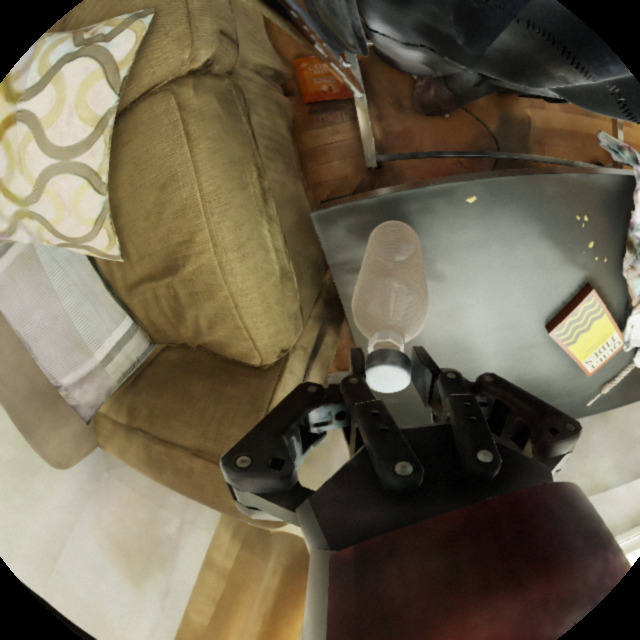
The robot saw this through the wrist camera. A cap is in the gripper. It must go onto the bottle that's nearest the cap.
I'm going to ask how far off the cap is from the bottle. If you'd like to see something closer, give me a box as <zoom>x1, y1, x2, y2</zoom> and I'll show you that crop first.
<zoom>340, 310, 440, 410</zoom>
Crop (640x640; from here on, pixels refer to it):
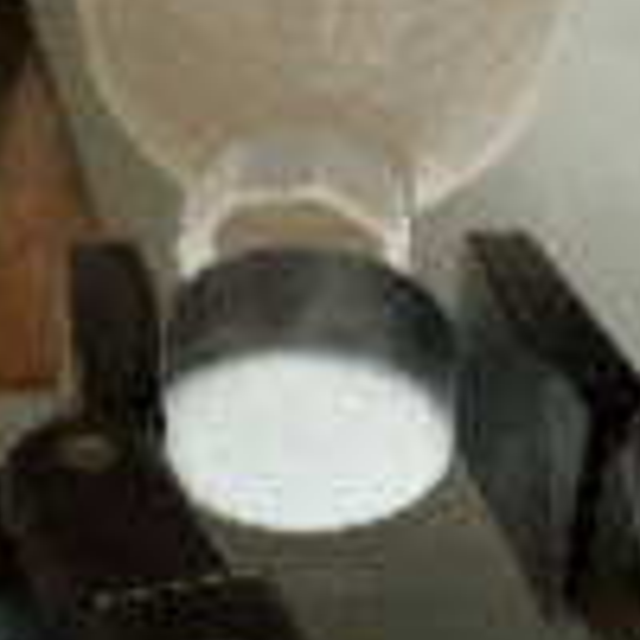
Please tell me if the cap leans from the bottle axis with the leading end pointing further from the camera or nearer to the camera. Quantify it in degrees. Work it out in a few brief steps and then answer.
Leading end at [305, 344]
10 mm back along its center line: [297, 425]
If it were straight, that would be at [298, 419]
The difference has a component of 5.9 px further from the camera
At about 6.95 px/mm, that's 5.9 / 6.95 = 0.8 mm
Its rear end leans asin(0.8 / 10) = 5° that way, so its leading end points nearer to the camera
Answer: nearer, 5°
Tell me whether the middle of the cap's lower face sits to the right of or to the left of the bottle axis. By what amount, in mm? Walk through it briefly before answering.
Leading end at [305, 344], bottle at [292, 274]
Gap along the axis ≈ 9.9 mm
Pushed straight on, it lands at [311, 275]
Its miss has a component of 18.5 px to the right
Scale that way ≈ 9.63 px/mm
Offset = 18.5 / 9.63 = 1.9 mm
Answer: right, 1.9 mm
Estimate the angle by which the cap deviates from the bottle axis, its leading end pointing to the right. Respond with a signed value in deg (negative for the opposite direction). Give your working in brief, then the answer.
Leading end at [305, 344]
10 mm back along its center line: [297, 425]
If it were straight, that would be at [298, 419]
The difference has a component of 0.4 px to the left
At about 10.44 px/mm, that's 0.4 / 10.44 = 0.0 mm
Its rear end leans asin(0.0 / 10) = 0° that way
Answer: 0
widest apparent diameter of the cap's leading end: 301 px
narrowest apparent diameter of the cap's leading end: 191 px
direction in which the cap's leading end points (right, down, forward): [0.24, -0.67, 0.71]
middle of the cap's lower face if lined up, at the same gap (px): [285, 343]
